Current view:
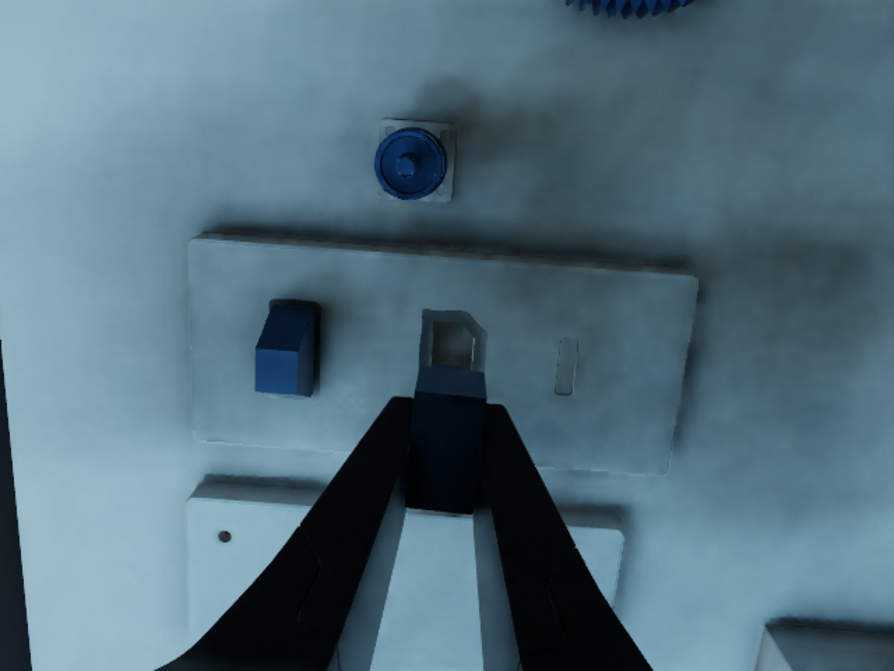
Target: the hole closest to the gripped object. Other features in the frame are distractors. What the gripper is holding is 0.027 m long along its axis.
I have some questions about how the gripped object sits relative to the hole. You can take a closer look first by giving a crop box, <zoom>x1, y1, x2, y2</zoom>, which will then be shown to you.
<zoom>310, 280, 560, 530</zoom>
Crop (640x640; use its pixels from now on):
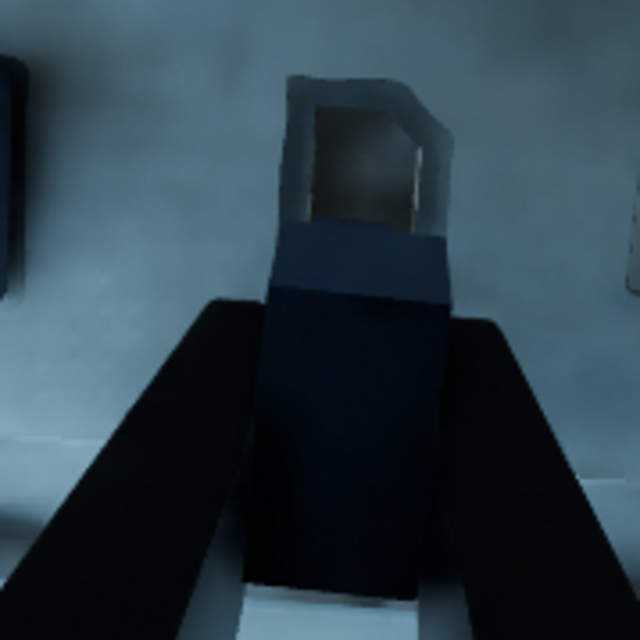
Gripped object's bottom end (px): [353, 319]
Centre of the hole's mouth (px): [362, 205]
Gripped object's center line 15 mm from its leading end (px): [347, 384]
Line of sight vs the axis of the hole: 17°
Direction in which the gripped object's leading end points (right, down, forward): [0.03, -0.22, 0.98]
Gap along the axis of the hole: 24.5 mm
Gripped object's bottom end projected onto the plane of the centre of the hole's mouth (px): [358, 224]
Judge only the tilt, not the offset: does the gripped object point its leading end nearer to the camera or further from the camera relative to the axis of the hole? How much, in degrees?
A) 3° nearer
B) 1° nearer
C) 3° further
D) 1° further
C
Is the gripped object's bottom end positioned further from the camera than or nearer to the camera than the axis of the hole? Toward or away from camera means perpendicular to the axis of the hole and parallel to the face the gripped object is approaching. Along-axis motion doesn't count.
Further
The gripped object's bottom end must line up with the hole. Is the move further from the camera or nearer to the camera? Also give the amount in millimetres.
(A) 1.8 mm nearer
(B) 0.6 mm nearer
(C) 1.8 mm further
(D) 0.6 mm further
A
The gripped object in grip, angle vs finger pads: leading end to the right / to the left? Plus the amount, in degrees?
0°
